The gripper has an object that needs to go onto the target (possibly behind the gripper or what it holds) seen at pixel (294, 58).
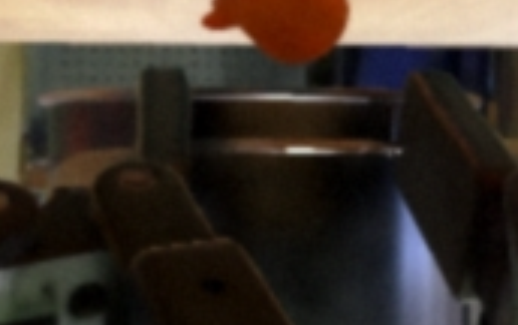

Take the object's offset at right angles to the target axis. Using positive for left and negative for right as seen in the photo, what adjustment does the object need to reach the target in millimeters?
-8.9 mm
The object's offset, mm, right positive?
-8.9 mm
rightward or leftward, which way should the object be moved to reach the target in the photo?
rightward
